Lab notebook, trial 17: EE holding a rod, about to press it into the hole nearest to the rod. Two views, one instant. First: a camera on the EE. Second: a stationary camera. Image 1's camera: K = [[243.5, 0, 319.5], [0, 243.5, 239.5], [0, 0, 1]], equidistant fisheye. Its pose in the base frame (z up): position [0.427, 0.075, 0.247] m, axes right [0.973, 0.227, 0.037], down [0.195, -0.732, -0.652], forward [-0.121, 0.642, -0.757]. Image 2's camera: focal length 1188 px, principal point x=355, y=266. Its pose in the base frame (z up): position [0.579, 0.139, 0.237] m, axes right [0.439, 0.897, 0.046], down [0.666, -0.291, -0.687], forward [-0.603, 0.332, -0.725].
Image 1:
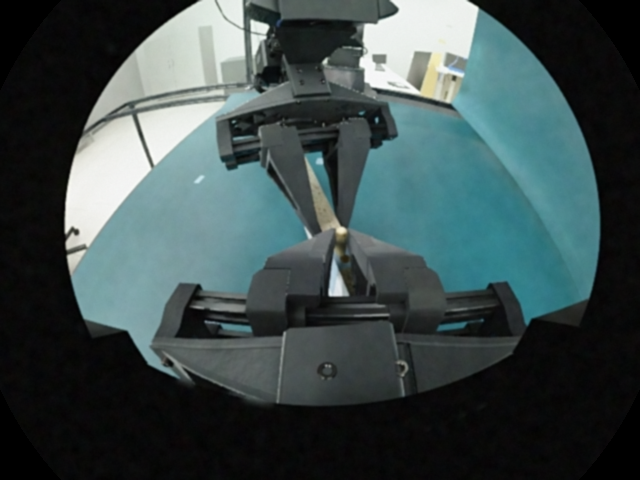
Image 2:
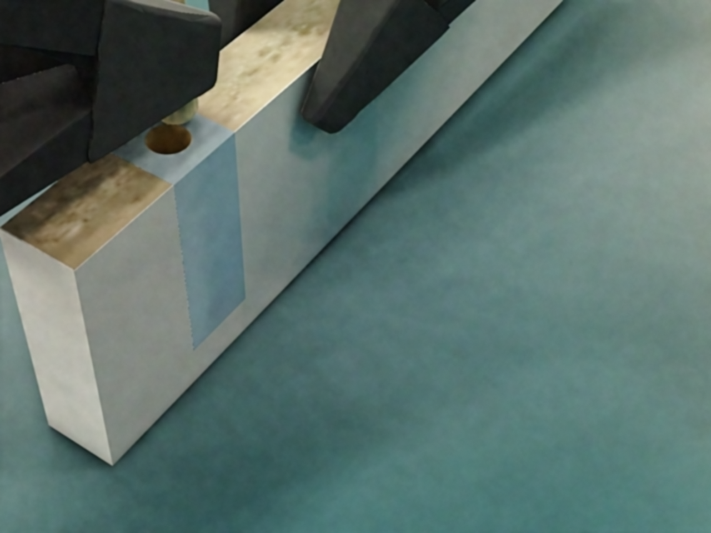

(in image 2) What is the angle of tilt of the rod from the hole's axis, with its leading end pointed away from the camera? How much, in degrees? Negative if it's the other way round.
-3
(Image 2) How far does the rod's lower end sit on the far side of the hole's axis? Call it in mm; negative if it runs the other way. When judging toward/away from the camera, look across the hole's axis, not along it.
4.9
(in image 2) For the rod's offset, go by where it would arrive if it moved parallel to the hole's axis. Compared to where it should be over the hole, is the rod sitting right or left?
right
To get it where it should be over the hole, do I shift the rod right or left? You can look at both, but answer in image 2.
left
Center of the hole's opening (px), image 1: x=345, y=258
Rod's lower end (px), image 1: x=340, y=252
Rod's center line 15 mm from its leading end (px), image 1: x=341, y=240
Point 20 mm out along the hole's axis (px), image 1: x=348, y=241
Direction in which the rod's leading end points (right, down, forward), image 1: [0.04, 0.64, 0.77]
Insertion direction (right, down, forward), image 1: [-0.04, 0.65, 0.76]
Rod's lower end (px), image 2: x=177, y=113
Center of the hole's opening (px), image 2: x=168, y=139
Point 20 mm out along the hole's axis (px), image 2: x=159, y=44
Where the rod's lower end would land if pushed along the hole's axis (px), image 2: x=177, y=120
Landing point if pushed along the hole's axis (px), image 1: x=340, y=254
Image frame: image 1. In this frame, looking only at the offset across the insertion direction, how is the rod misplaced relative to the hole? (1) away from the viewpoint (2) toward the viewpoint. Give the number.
1
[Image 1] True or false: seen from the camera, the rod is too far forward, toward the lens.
False
